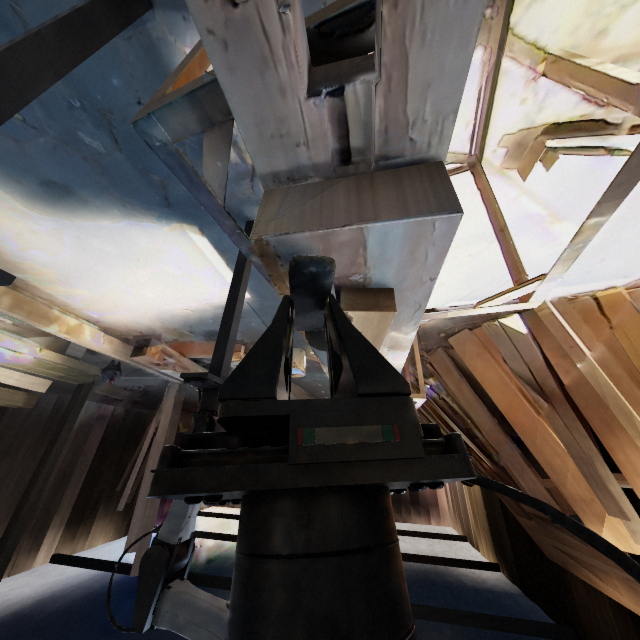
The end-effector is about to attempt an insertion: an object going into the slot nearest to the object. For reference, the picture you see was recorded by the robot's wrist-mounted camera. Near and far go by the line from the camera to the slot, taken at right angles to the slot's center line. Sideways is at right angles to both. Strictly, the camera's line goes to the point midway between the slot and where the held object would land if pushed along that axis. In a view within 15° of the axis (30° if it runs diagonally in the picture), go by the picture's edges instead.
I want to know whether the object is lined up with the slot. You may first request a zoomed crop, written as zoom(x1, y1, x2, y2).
zoom(200, 220, 360, 380)
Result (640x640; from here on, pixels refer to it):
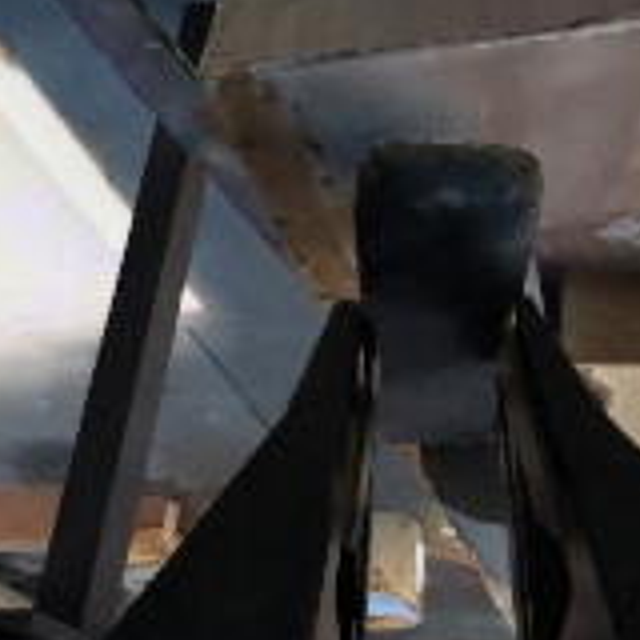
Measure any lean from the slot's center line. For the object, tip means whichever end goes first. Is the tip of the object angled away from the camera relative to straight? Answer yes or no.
yes
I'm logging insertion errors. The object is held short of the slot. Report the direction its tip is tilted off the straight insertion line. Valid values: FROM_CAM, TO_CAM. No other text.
FROM_CAM
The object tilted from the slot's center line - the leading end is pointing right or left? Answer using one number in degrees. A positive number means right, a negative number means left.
-15
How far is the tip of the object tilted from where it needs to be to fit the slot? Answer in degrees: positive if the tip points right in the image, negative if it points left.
-15°
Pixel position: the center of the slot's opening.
[511, 434]
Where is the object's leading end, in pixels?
[432, 441]
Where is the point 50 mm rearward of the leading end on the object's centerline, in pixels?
[441, 303]
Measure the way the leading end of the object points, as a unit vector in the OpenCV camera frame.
[-0.07, 0.46, 0.89]
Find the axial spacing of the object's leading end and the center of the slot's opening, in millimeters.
4 mm
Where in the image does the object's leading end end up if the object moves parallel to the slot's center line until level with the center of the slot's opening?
[437, 450]
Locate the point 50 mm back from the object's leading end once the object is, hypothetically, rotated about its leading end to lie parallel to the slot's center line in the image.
[347, 302]
